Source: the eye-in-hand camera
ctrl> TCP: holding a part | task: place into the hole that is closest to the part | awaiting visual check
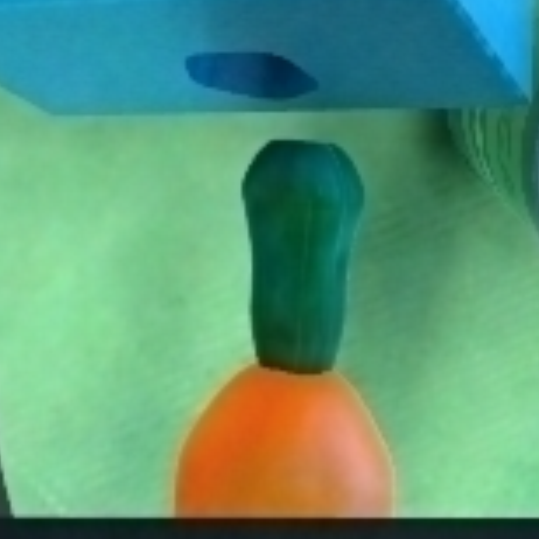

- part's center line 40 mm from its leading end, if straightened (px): x=264, y=453
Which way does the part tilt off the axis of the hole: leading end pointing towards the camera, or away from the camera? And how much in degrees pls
towards, 15°
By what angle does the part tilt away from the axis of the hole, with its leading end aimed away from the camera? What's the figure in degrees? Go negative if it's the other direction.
-15
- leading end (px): x=304, y=139
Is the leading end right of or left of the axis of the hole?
right
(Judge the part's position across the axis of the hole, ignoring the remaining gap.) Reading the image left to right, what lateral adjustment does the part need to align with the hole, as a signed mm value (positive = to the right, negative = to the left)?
-8.5 mm
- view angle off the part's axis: 89°
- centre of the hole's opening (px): x=251, y=75
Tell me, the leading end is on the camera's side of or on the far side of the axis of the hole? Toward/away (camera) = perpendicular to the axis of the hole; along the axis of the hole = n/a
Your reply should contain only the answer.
far side
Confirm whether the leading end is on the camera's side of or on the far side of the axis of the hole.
far side
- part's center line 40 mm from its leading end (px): x=288, y=445
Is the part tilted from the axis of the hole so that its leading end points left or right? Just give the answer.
left
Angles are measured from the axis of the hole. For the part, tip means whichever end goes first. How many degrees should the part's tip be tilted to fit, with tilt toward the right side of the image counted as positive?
5°
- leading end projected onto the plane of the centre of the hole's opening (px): x=309, y=101
